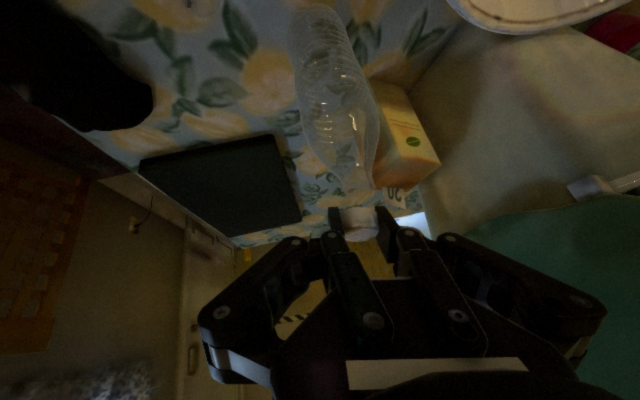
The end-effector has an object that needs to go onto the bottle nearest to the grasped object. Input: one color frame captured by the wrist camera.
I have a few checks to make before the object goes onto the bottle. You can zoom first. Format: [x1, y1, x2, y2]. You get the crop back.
[300, 160, 400, 260]
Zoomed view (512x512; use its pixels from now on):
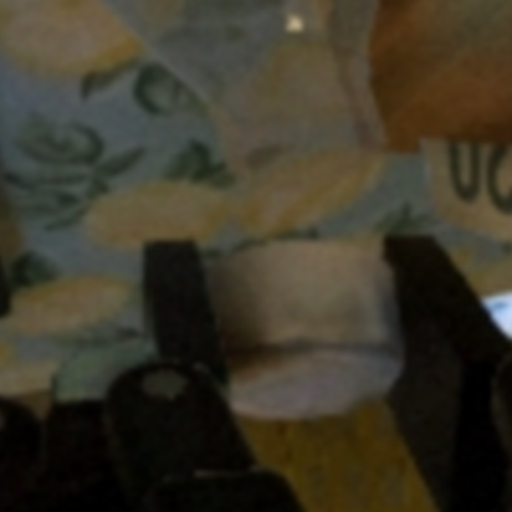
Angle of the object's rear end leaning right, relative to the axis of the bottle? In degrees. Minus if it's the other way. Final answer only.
-8
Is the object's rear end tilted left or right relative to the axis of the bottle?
left
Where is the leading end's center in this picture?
(288, 286)
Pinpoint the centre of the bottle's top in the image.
(307, 156)
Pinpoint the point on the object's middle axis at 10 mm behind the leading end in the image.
(296, 355)
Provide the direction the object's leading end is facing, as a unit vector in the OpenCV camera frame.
[-0.03, -0.87, 0.50]
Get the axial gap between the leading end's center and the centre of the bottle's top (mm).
18 mm
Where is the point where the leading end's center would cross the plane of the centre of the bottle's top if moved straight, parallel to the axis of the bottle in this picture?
(256, 168)
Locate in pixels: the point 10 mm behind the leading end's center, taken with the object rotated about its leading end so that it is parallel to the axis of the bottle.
(307, 355)
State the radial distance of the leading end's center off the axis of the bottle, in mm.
7 mm
